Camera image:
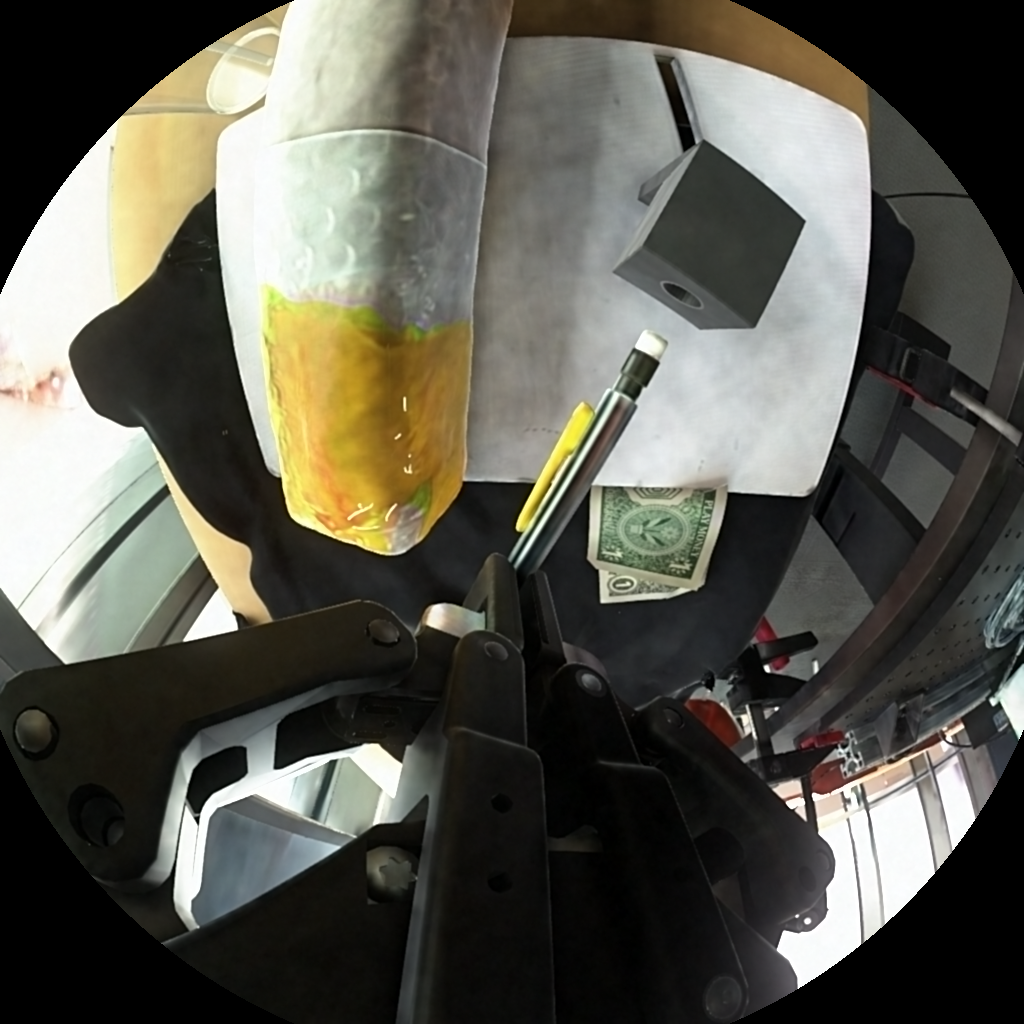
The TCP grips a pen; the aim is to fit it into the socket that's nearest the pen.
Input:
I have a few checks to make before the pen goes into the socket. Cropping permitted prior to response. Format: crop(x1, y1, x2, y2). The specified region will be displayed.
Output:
crop(560, 260, 780, 480)
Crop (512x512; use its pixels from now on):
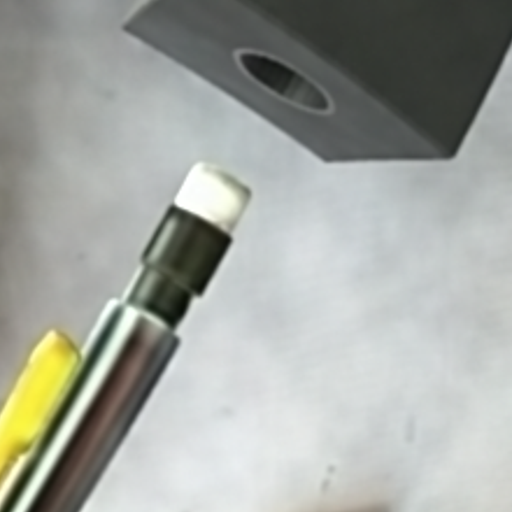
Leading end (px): [226, 177]
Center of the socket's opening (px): [284, 81]
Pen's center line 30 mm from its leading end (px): [79, 434]
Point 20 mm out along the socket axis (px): [193, 243]
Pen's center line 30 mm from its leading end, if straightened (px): [78, 432]
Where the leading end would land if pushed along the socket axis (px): [283, 75]
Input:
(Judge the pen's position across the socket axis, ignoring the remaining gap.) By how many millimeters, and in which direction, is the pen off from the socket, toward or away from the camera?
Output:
2 mm toward the camera
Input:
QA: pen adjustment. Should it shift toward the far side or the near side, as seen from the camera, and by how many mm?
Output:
Far side, 2 mm
